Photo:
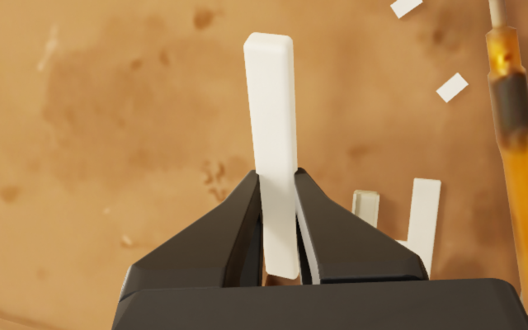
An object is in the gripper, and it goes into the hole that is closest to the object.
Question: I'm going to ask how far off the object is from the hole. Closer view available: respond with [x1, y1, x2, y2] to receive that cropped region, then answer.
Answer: [210, 170, 360, 320]
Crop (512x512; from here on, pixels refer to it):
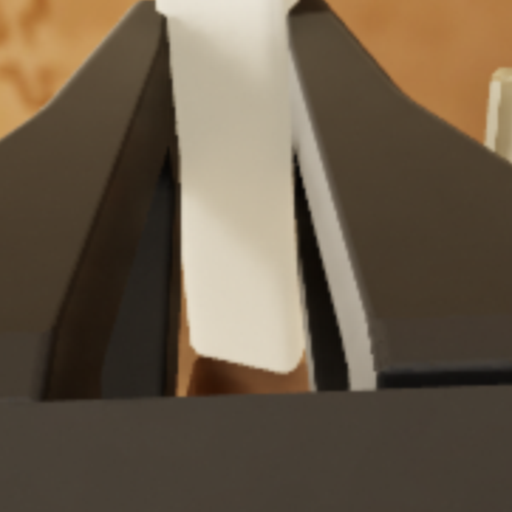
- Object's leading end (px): (251, 343)
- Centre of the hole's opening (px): (250, 392)
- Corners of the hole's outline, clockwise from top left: (196, 349), (319, 365), (306, 437), (180, 420)
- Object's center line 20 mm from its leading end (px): (242, 214)
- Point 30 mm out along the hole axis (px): (244, 210)
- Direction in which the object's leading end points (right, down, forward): [0.07, 0.75, 0.66]
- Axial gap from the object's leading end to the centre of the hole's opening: 0.013 m
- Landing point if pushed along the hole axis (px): (253, 418)
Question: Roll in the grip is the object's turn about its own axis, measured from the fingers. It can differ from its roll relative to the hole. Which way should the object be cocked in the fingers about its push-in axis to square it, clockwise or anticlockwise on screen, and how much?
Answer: anticlockwise, 18.1°
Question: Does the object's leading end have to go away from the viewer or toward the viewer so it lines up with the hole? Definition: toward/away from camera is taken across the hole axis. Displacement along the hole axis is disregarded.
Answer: Away
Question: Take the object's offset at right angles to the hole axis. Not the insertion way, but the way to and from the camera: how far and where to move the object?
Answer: 3 mm farther from the camera
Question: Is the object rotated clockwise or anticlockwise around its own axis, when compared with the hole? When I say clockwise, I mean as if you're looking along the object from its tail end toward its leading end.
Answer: Clockwise
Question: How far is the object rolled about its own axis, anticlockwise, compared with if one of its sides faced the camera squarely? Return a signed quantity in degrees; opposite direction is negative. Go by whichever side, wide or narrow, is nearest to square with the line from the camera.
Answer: -19.9
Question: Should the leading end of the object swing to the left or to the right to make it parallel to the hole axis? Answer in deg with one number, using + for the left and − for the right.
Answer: 1.3
